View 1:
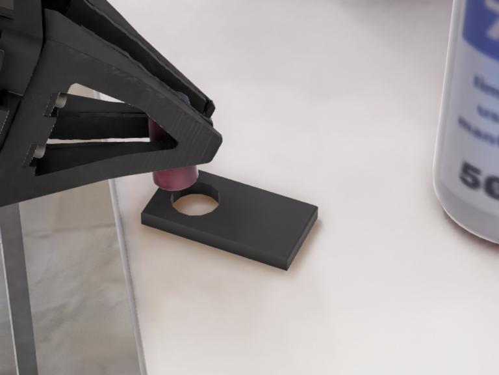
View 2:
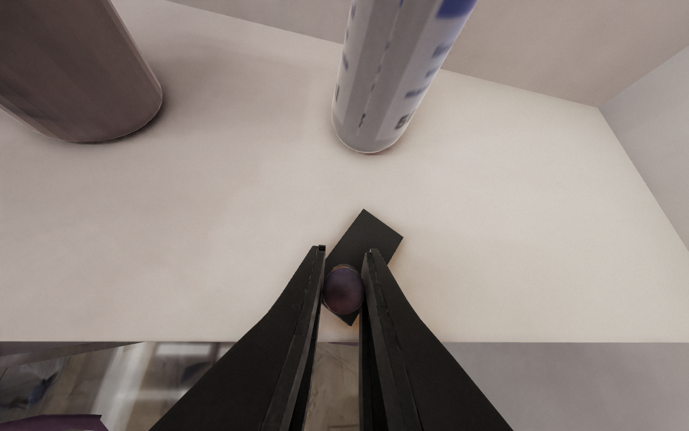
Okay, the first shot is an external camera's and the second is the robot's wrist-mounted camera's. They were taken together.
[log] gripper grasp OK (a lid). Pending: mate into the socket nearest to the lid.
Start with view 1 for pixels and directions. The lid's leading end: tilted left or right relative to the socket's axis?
right
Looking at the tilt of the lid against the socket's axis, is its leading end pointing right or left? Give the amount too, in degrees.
4° right
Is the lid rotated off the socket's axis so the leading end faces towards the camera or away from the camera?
towards
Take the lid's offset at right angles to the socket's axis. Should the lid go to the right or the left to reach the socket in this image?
The right
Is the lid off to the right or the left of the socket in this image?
The left
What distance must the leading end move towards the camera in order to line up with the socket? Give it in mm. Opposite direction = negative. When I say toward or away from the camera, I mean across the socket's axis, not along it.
3
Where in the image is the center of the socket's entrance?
[195, 198]
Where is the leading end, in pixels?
[175, 178]
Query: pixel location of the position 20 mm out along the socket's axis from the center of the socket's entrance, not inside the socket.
[195, 157]
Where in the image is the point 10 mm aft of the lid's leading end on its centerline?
[173, 156]
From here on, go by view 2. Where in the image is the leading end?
[339, 293]
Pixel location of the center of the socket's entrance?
[344, 281]
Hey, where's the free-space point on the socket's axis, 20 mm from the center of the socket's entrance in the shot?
[354, 275]
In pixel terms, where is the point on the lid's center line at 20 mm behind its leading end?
[341, 291]
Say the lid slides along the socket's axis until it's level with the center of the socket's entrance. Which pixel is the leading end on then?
[337, 295]
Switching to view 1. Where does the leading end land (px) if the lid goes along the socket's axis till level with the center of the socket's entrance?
[175, 193]
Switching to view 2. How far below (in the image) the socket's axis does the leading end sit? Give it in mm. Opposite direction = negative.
7
